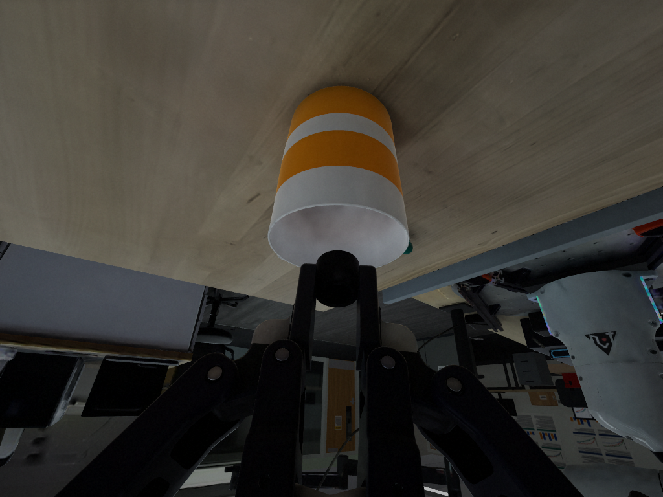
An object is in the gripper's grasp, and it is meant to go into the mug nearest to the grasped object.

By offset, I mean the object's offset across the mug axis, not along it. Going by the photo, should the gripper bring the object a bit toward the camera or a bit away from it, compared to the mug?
A bit away from the camera, 7.6 mm.

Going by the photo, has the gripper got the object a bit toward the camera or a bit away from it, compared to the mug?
A bit toward the camera, 7.6 mm.

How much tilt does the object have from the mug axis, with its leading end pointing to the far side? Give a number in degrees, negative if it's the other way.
20

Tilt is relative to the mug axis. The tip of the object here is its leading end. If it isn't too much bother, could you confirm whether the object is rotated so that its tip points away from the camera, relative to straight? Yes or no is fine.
Yes

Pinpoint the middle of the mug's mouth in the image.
(337, 245)

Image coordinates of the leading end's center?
(337, 266)

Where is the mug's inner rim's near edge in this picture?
(338, 204)

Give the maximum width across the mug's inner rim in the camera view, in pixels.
137 px

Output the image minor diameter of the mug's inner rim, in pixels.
67 px

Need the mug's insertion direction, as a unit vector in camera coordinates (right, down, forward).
[0.03, -0.88, 0.47]

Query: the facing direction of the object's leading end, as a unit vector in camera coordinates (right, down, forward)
[0.04, -0.67, 0.74]

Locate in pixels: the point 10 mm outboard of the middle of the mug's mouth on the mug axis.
(337, 262)

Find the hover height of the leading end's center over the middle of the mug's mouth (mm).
15.3 mm

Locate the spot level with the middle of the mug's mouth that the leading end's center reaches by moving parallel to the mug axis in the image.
(338, 237)
